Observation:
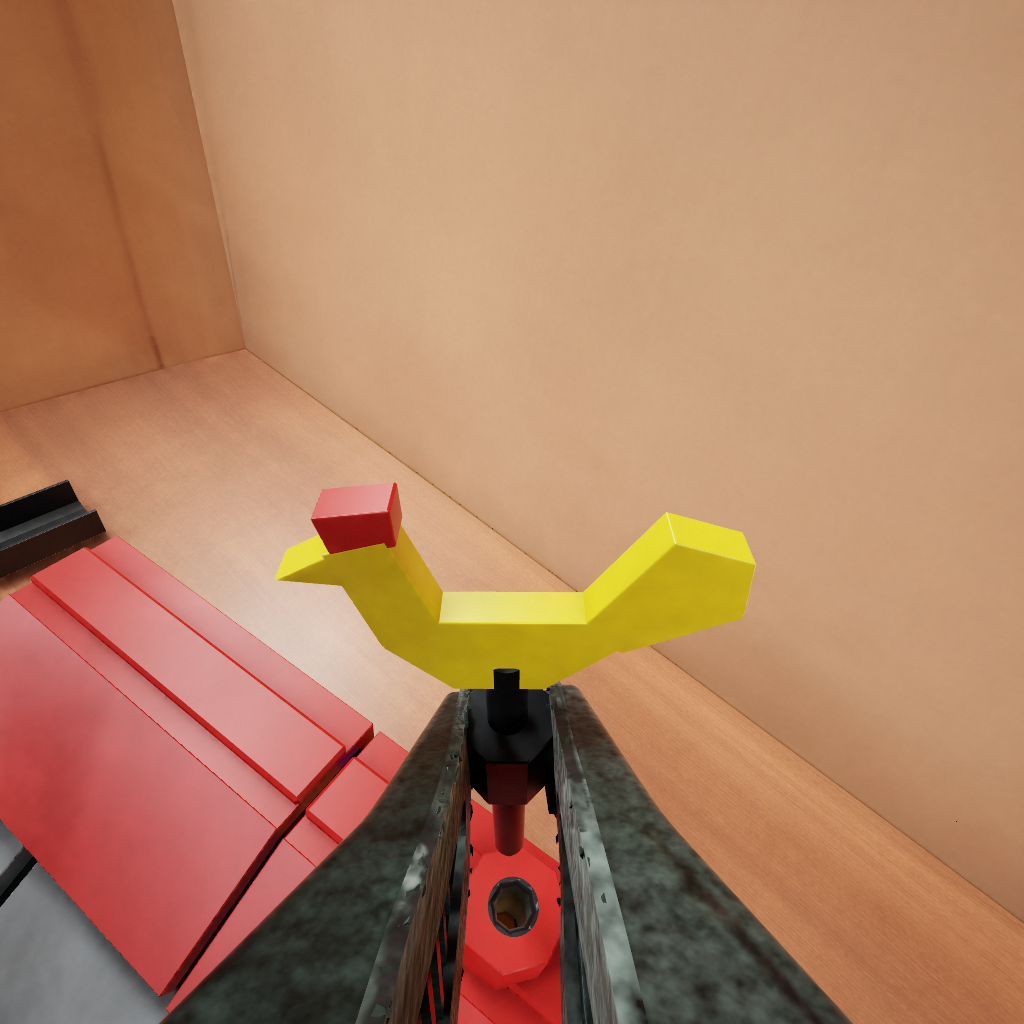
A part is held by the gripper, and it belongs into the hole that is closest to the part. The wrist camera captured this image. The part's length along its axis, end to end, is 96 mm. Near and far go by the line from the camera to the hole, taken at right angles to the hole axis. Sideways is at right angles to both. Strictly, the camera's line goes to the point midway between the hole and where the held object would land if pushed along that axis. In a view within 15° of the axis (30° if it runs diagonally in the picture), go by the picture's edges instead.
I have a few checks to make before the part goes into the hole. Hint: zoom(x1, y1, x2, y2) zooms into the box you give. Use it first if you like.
zoom(430, 790, 630, 990)
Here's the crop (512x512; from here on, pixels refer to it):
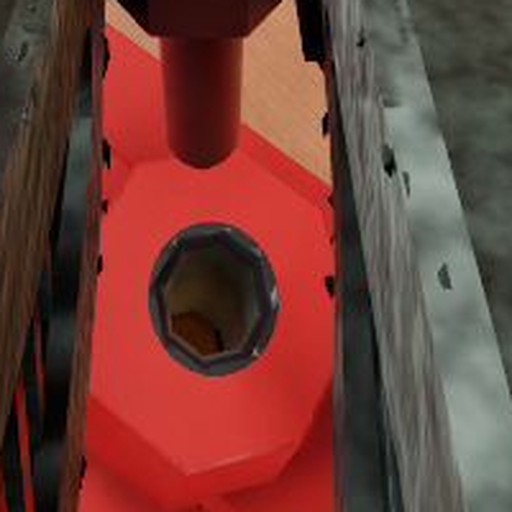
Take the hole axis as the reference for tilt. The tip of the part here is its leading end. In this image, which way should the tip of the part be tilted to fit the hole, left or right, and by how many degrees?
Left, 7 degrees
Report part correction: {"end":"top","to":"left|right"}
{"end":"top","to":"right"}
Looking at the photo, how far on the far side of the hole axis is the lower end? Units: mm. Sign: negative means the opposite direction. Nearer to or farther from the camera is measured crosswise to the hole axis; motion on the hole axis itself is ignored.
+5.5
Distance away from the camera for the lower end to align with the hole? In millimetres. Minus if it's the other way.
-5.5
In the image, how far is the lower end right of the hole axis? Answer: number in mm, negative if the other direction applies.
-4.9
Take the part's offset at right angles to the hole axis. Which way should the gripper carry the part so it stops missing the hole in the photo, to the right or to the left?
It should carry it to the right.
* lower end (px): (202, 154)
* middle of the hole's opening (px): (213, 296)
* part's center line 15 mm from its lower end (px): (201, 81)
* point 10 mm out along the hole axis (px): (229, 260)
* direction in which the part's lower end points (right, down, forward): [0.00, 0.75, 0.66]
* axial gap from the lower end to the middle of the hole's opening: 11.7 mm
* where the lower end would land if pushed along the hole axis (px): (186, 200)
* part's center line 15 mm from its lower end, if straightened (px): (226, 84)
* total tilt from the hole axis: 7 degrees
